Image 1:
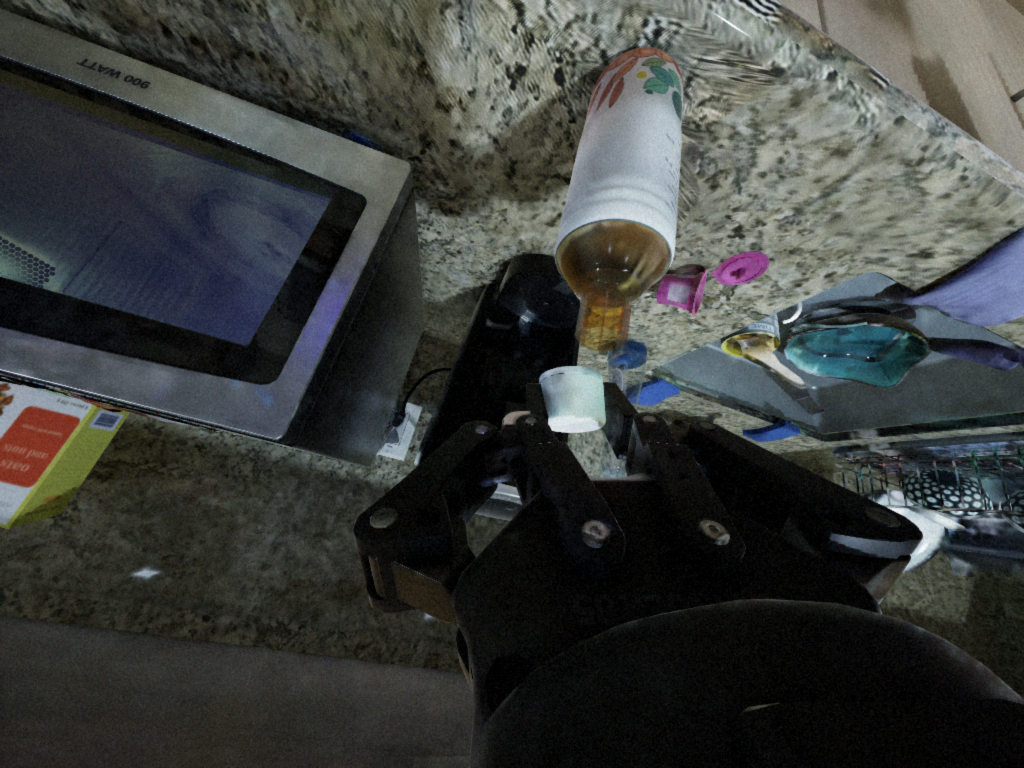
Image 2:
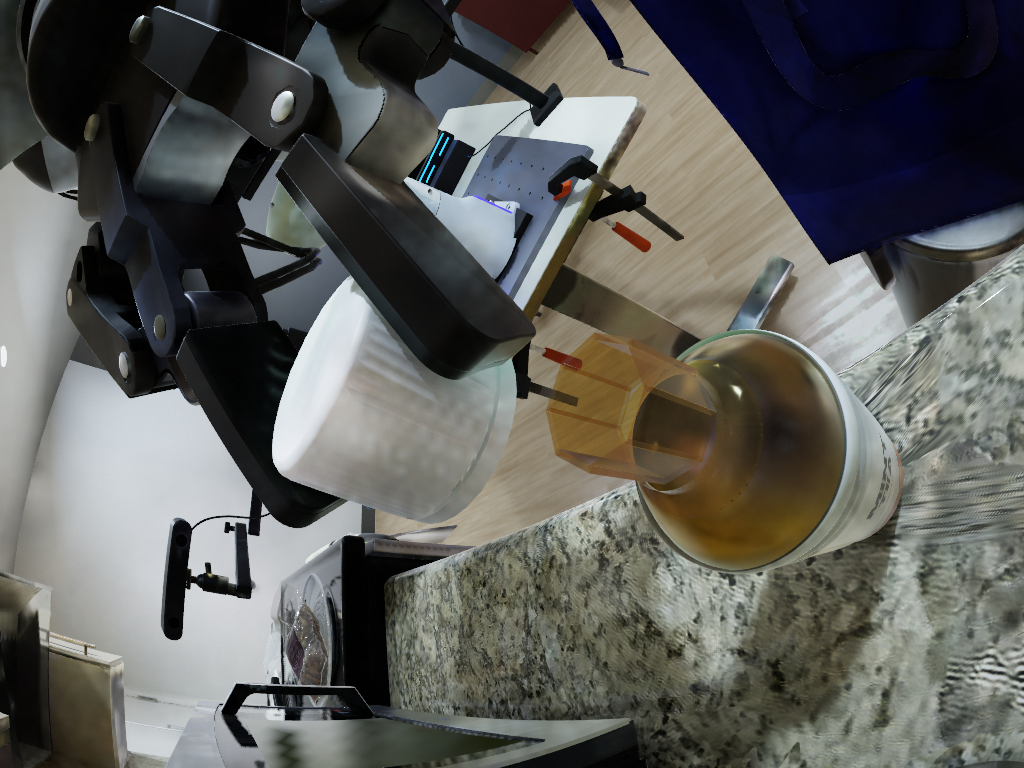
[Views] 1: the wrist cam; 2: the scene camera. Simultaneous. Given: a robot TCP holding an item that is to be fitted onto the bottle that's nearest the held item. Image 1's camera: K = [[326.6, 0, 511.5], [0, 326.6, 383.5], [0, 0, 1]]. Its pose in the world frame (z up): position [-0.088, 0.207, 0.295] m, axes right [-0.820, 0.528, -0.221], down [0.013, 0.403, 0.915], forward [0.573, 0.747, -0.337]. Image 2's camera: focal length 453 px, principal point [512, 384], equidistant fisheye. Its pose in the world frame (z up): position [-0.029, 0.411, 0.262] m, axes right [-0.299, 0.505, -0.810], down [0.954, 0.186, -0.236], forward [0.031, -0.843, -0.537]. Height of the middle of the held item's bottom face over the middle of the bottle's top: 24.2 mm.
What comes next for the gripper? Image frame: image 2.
Swing the item's rear end 9° toward the bottom of the picture and 5° away from the viewer, pivoting on its leading end. Shift the item 10.7 mm toward the top of the picture and 5.0 mm toward the viewer. Then push it straight on.
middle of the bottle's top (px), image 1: [600, 339]
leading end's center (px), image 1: [570, 378]
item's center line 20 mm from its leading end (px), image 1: [571, 416]
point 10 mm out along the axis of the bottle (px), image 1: [597, 356]
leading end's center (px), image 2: [449, 428]
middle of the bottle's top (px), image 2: [592, 400]
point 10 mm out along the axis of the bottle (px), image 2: [551, 387]
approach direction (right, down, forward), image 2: [0.81, 0.24, 0.54]
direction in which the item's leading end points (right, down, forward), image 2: [0.71, 0.38, 0.59]
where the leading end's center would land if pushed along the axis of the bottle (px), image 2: [561, 451]
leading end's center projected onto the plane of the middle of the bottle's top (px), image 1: [577, 337]
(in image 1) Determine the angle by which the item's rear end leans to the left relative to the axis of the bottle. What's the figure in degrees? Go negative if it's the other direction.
-10
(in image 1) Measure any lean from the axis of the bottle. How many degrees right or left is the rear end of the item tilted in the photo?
10° right.
